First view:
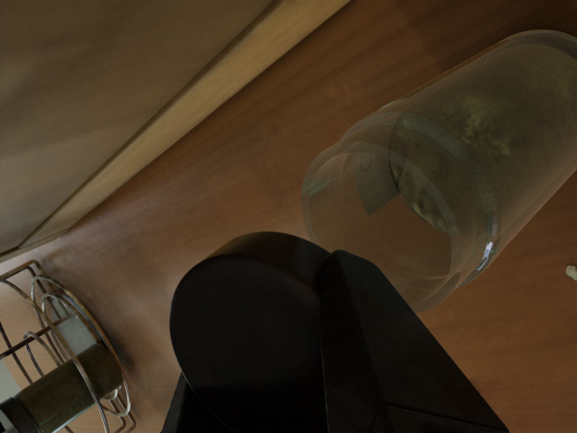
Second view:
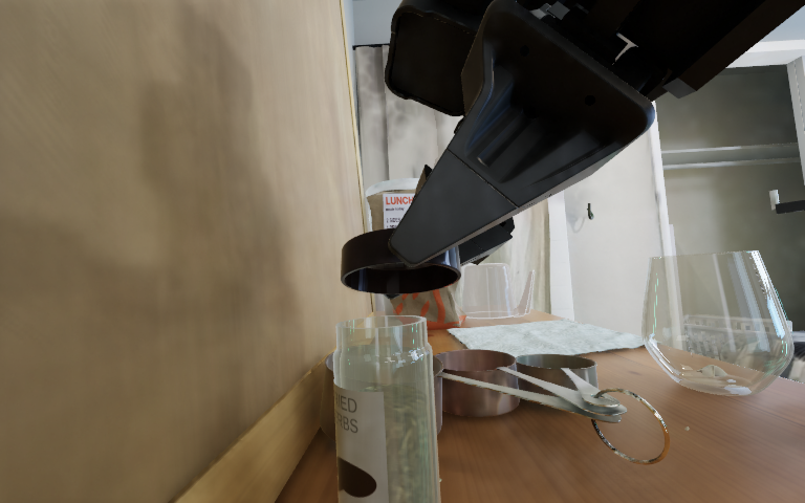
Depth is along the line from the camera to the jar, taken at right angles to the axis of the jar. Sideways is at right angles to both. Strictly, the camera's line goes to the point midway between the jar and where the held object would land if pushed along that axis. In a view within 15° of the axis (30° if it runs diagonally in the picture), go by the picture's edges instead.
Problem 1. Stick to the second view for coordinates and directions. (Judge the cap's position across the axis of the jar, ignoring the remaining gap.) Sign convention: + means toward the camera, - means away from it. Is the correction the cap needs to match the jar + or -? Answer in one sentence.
The correction is -.
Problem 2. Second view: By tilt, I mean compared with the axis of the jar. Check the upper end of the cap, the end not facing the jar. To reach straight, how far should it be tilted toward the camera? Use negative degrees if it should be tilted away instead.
16°
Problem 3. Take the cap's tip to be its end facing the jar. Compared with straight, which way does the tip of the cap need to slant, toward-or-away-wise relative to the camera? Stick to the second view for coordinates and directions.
Away from the camera
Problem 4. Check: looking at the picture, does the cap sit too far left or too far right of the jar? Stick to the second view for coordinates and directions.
Too far right
